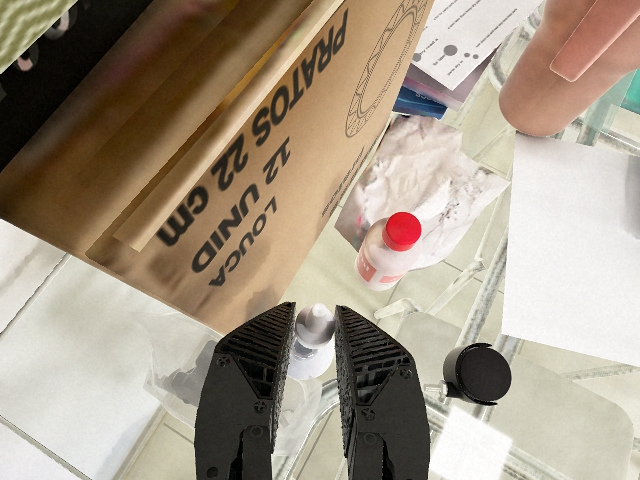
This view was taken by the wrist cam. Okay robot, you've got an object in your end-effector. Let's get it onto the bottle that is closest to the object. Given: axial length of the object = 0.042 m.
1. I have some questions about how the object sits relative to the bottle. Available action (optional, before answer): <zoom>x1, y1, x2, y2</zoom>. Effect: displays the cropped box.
<zoom>270, 290, 370, 390</zoom>
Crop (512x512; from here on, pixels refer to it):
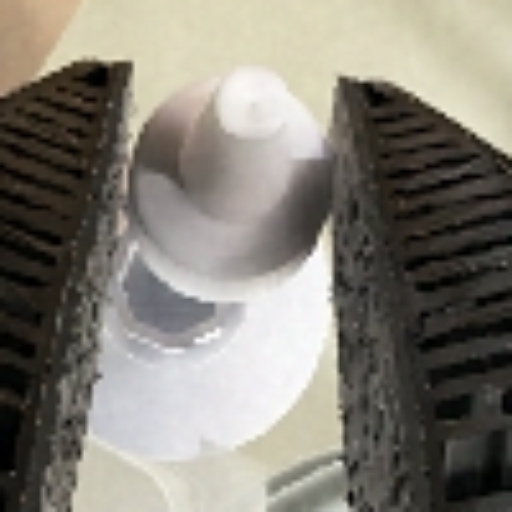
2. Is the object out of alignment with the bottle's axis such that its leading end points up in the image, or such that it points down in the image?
down
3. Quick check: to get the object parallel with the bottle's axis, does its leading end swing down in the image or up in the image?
up
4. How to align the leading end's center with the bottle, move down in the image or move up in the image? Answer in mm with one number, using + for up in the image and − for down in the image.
-5.5
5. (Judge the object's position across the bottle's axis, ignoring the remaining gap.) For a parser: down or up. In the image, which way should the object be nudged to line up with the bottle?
down
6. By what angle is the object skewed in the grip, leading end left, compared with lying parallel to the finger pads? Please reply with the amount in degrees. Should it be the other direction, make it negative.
0
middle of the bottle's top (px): [172, 278]
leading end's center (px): [225, 202]
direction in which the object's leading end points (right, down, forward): [-0.06, 0.40, 0.92]
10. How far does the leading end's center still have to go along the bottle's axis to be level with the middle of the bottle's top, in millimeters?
Unclear from nearly end-on: probably 8 to 32 mm. A look from the side would settle it.
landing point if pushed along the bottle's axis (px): [221, 226]
